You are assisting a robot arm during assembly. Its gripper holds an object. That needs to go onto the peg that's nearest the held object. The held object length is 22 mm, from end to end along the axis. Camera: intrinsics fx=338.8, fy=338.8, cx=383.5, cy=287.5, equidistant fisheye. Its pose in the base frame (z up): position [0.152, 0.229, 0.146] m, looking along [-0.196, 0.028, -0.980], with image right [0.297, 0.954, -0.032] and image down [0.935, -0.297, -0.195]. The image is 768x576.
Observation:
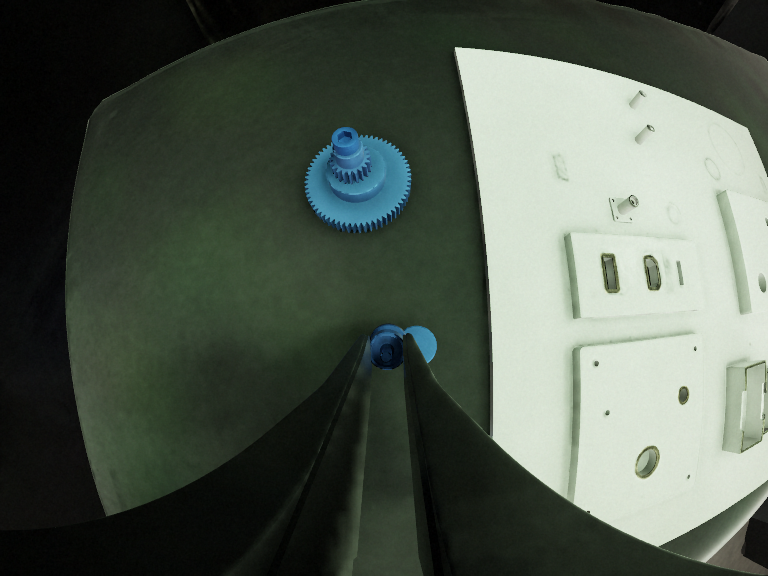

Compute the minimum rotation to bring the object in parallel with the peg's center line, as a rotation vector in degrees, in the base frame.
[-5, -14, 0]
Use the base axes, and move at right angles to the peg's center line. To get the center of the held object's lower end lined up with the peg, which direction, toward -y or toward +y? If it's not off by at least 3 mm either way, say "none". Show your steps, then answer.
Move to the right ≈ 10.8 mm, along [0.30, 0.95, 0.00]
Move toward the bottom of the picture ≈ 1.6 mm, along [0.95, -0.30, 0.00]
y: 10.8 × 0.95 + 1.6 × -0.3 = 9.8 mm
Answer: +y
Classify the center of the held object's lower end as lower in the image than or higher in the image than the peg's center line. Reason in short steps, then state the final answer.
Leading end at (388, 341), peg at (416, 345)
Gap along the axis ≈ 3.2 mm
Pushed straight on, it lands at (388, 342)
Its miss has a component of 4.1 px toward the top of the picture
Scale that way ≈ 2.57 px/mm
Offset = 4.1 / 2.57 = 1.6 mm
Answer: Higher
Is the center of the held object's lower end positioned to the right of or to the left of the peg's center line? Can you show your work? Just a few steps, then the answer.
Leading end at (388, 341), peg at (416, 345)
Gap along the axis ≈ 3.2 mm
Pushed straight on, it lands at (388, 342)
Its miss has a component of 27.9 px to the left
Scale that way ≈ 2.58 px/mm
Offset = 27.9 / 2.58 = 10.8 mm
Answer: Left
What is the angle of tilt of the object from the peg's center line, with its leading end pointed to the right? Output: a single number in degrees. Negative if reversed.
1
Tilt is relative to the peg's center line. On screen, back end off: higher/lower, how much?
Lower, 15°
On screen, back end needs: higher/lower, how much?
Higher, 15°
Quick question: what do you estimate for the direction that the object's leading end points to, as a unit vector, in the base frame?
[-0.24, 0.09, -0.97]
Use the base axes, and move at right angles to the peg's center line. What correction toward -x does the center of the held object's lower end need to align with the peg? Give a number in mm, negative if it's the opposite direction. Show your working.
Move to the right ≈ 10.8 mm, along [0.30, 0.95, 0.00]
Move toward the bottom of the picture ≈ 1.6 mm, along [0.95, -0.30, 0.00]
x: 10.8 × 0.3 + 1.6 × 0.95 = 4.8 mm
Answer: -4.8
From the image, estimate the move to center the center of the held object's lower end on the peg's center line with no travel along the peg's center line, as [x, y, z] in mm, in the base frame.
[4.7, 9.8, 0.0]
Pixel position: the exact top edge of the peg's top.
(416, 325)
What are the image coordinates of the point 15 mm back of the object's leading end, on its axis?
(386, 351)
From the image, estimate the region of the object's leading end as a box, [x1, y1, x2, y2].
[369, 323, 407, 359]
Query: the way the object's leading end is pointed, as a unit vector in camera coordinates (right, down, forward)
[0.05, -0.07, 1.00]
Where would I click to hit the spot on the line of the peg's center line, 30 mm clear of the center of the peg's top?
(422, 343)
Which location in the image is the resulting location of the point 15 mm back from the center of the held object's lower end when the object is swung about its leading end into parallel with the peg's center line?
(387, 340)
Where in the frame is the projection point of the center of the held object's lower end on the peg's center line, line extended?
(417, 345)
